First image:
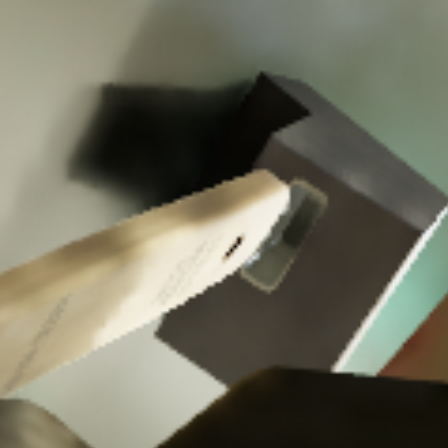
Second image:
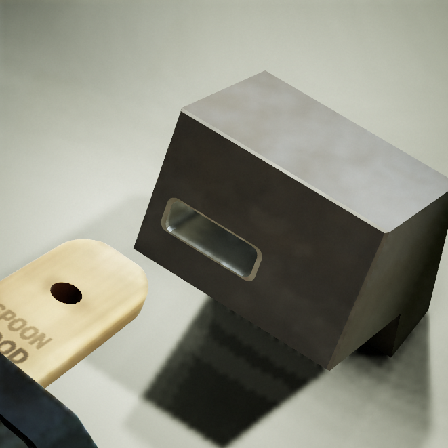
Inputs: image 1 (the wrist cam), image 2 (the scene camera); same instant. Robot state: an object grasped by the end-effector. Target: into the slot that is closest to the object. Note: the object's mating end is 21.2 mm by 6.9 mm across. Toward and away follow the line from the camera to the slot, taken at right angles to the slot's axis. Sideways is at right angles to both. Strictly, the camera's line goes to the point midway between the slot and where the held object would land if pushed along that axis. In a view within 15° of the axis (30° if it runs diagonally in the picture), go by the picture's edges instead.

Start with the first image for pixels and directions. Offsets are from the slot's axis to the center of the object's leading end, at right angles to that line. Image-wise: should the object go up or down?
Down

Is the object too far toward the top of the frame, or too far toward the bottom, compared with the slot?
Too far toward the top

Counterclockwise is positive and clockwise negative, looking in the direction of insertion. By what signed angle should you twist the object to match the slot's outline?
+3°

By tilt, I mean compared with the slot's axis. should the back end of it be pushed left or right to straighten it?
right

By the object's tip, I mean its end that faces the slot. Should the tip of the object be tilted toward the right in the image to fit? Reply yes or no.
no

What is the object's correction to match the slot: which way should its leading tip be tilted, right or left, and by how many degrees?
Left, 4 degrees
